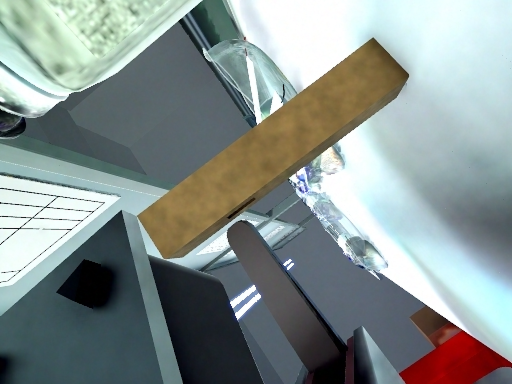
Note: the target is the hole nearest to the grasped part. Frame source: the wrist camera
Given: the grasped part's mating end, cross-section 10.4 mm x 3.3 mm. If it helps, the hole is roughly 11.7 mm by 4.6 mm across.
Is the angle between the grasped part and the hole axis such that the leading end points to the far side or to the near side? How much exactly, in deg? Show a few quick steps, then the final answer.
If it were straight, the grasped part would be seen about 80° from end-on
It's seen about 79° from end-on
Its rear end leans 80 - 79 = 1° to the near side, so its leading end points to the far side
Answer: far side, 1°

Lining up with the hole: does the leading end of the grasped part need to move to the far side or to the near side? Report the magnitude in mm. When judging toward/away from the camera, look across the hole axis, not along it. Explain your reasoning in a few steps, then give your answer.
Leading end at (234,224), hole at (241,208)
Gap along the axis ≈ 3.7 mm
Pushed straight in, it lands at (228,215)
Its miss has a component of 1.8 px to the near side
Scale that way ≈ 0.61 px/mm
Offset = 1.8 / 0.61 = 3.0 mm
Answer: far side, 3.0 mm

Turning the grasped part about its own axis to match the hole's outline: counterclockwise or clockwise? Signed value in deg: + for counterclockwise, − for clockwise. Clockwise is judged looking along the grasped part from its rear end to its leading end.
-20
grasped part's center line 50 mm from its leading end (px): (330,361)
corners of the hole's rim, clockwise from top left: (226,218), (253,197), (256,199), (229,219)
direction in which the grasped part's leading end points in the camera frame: [-0.58, -0.78, 0.23]
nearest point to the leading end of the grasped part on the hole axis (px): (247,216)
